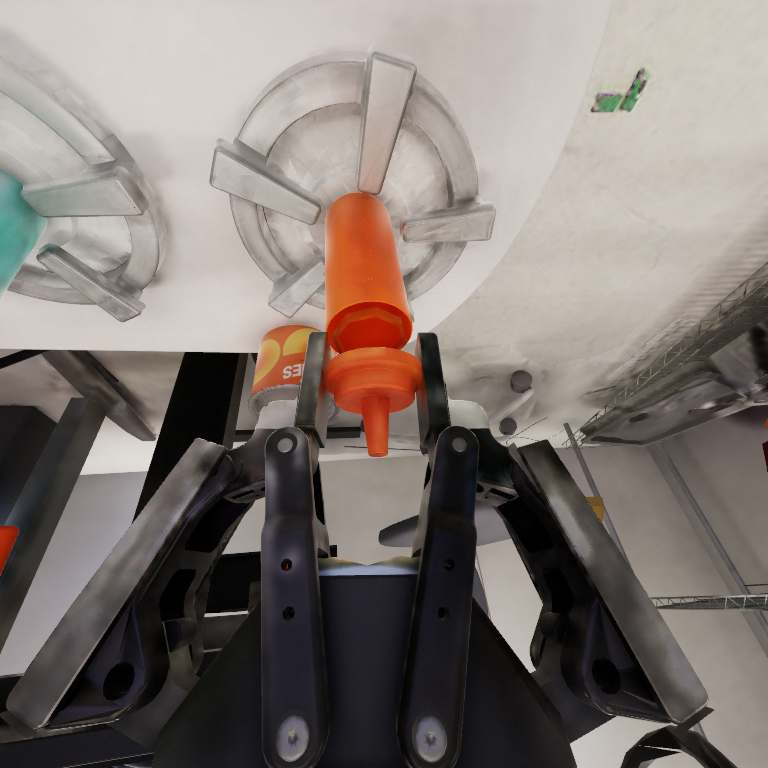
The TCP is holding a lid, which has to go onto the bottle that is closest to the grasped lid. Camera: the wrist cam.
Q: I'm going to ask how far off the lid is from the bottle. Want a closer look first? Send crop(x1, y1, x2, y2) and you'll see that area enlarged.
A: crop(200, 200, 460, 460)
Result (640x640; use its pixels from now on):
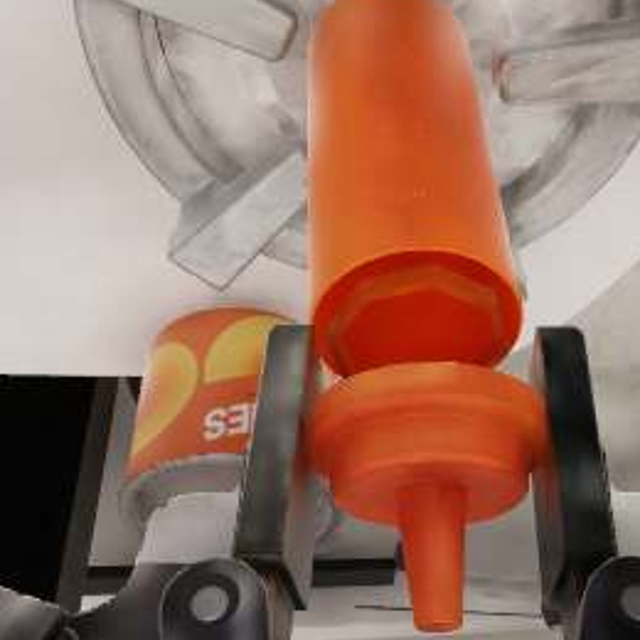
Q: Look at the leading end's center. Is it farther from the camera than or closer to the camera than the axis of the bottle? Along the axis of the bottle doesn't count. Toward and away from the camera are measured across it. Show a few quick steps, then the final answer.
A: Leading end at [428, 421], bottle at [419, 348]
Gap along the axis ≈ 17.1 mm
Pushed straight on, it lands at [420, 334]
Its miss has a component of 13.9 px closer to the camera
Scale that way ≈ 4.23 px/mm
Offset = 13.9 / 4.23 = 3.3 mm
Answer: Closer
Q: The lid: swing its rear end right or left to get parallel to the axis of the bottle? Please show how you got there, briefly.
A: Leading end at [428, 421]
30 mm back along its center line: [431, 626]
If it were straight, that would be at [445, 613]
The difference has a component of 15.5 px left
At about 7.79 px/mm, that's 15.5 / 7.79 = 2.0 mm
Its rear end leans asin(2.0 / 30) = 4° that way, so its leading end points right
Answer: Right
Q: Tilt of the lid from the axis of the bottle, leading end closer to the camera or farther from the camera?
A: Closer
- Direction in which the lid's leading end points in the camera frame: [-0.02, -0.92, 0.40]
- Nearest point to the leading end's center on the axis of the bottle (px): [426, 434]
